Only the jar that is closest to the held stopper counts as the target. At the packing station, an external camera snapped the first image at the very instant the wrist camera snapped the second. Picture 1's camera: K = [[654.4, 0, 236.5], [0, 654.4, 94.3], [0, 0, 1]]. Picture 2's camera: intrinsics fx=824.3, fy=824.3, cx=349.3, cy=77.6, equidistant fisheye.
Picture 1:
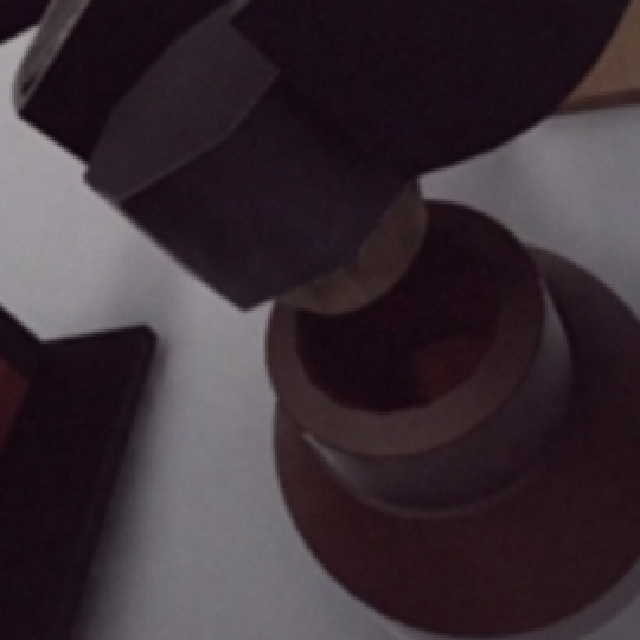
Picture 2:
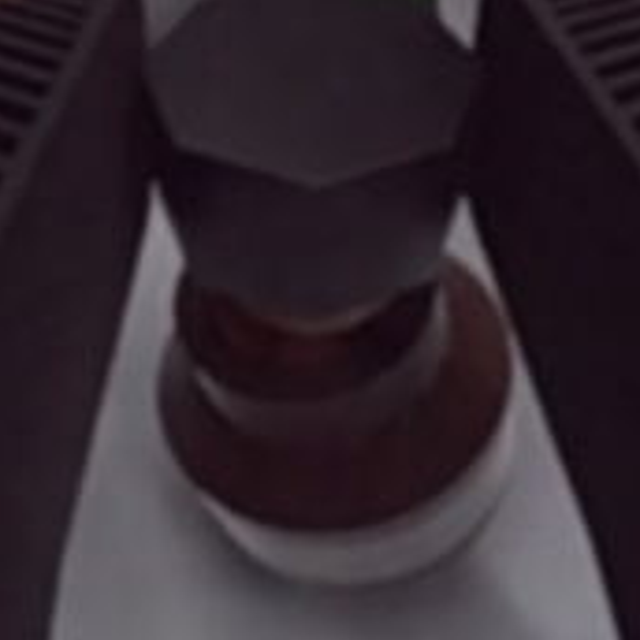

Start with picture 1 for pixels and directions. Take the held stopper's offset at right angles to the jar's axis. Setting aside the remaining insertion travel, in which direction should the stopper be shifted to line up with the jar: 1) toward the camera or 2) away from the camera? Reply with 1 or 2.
1
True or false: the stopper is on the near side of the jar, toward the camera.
False
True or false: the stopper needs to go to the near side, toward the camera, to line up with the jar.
True
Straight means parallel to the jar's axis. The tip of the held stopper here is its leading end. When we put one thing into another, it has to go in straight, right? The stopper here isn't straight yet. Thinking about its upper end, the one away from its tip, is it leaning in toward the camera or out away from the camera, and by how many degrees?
Out away from the camera, 6 degrees.
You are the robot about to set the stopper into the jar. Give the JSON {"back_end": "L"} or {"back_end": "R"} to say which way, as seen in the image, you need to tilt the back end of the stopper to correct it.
{"back_end": "R"}
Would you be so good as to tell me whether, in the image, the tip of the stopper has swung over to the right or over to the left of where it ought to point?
It has swung 9° over to the right.
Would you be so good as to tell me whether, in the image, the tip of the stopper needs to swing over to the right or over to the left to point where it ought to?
It needs to swing 9° over to the left.
